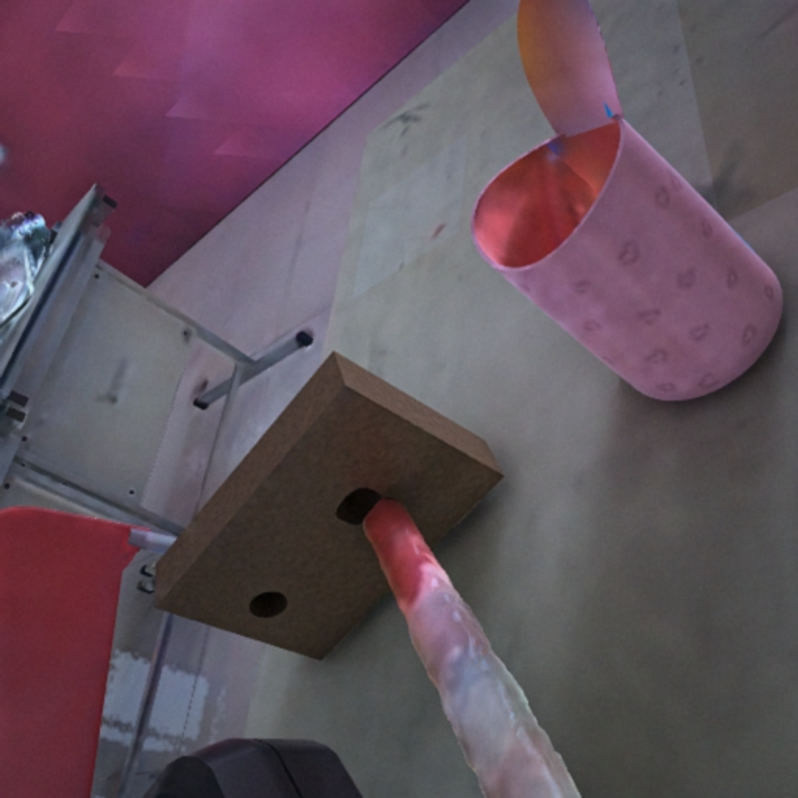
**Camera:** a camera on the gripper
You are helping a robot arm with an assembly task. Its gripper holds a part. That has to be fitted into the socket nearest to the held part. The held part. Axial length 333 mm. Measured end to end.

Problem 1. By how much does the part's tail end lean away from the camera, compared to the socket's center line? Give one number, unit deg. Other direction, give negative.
-12
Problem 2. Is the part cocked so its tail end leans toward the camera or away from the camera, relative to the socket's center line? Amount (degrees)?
toward, 12°
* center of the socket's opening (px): (359, 506)
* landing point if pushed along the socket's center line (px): (382, 512)
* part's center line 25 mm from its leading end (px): (401, 549)
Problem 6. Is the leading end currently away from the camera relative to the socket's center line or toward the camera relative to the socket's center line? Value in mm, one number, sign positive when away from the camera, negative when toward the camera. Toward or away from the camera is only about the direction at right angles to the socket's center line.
7
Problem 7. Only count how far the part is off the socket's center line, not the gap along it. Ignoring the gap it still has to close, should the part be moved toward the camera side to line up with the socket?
Yes
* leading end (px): (384, 517)
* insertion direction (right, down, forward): [-0.24, -0.56, 0.79]
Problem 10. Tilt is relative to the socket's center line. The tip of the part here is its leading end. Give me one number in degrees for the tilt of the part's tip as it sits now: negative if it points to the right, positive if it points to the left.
+5°
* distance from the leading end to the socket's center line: 11 mm
